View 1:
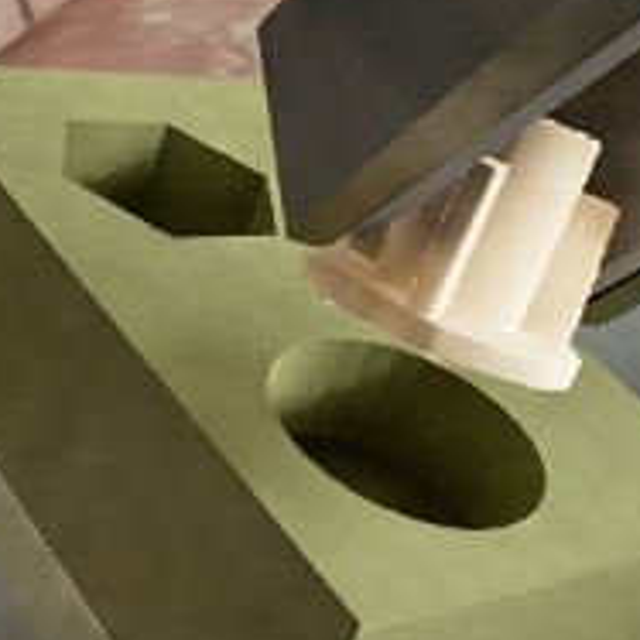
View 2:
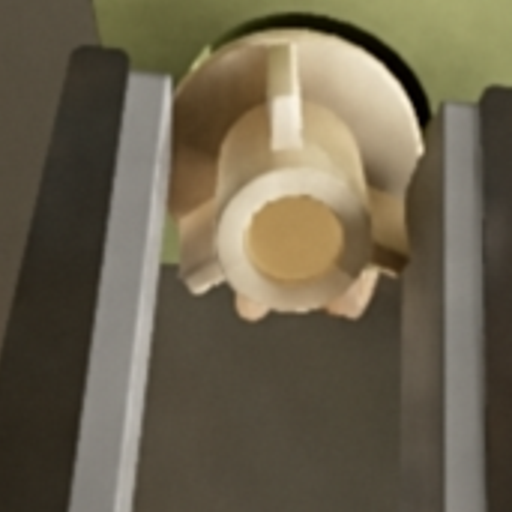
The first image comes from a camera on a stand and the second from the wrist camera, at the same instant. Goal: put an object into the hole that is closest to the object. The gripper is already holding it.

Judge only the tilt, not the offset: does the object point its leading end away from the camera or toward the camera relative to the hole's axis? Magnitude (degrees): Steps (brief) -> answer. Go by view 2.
Leading end at (289, 154)
10 mm back along its center line: (291, 198)
If it were straight, that would be at (268, 219)
The difference has a component of 24.5 px toward the camera
At about 9.36 px/mm, that's 24.5 / 9.36 = 2.6 mm
Its back end leans asin(2.6 / 10) = 15° that way, so its leading end points away from the camera
Final answer: 15° away
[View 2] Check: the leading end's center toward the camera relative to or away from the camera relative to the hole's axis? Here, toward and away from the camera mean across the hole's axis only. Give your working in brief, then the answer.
View 2: leading end at (289, 154), hole at (307, 125)
View 1: leading end at (431, 327), hole at (408, 427)
Let g be the gap along the axis, d the offset away from view 2's camera, and s the offset to the right in view 2
s ≈ -0.8 mm
In view 2 it looks 3.0 mm out along the axis: 0.56 g + 0.83 d = 3.0
In view 1 it looks 8.1 mm out along the axis: 0.86 g - 0.42 d + 0.29 s = 8.1
Solving: g = 8.6 mm, d = -2.2 mm
Final answer: Toward
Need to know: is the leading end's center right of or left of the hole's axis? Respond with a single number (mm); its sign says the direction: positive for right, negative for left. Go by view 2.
-0.8
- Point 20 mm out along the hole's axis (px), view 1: (509, 225)
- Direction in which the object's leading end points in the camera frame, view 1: [-0.37, 0.89, 0.25]
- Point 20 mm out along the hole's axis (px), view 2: (268, 251)
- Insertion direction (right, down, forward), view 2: [0.11, -0.54, 0.84]
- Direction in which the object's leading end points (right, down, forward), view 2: [-0.10, -0.35, 0.93]
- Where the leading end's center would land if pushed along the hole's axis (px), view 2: (305, 105)
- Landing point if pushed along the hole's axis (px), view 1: (391, 410)
